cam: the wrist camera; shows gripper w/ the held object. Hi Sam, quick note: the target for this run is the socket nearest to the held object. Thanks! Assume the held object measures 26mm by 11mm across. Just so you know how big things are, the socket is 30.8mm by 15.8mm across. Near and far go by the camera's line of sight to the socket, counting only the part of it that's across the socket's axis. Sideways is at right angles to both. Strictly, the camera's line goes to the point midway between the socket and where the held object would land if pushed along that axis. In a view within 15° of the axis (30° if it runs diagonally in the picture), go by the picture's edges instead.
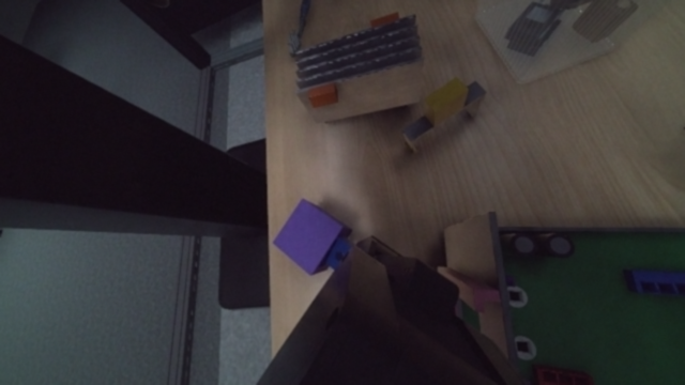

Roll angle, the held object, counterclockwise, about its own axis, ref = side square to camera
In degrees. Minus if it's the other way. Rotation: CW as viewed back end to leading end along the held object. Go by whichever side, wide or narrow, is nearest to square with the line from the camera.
26
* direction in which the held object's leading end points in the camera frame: [-0.69, -0.44, 0.57]
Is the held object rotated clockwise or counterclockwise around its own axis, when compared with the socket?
counterclockwise
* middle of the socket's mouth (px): (331, 251)
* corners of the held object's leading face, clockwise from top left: (338, 236), (345, 236), (333, 260), (325, 262)
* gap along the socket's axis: 2.0 mm
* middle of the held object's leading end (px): (335, 249)
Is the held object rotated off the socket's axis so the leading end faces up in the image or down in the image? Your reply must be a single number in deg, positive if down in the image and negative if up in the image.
-4
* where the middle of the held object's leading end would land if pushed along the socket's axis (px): (334, 247)
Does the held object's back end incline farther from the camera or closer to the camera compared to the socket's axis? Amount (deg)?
closer, 14 degrees
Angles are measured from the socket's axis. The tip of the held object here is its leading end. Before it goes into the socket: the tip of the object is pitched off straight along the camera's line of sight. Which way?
Away from the lens
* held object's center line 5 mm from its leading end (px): (339, 252)
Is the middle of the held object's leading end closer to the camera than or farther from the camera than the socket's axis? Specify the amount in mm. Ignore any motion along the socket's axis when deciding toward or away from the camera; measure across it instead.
Can't tell exactly from this view: somewhere between 4.0 mm closer and 13.0 mm farther. I'd look again from closer, or from another side.
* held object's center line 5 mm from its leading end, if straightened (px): (340, 252)
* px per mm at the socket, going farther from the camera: 0.3
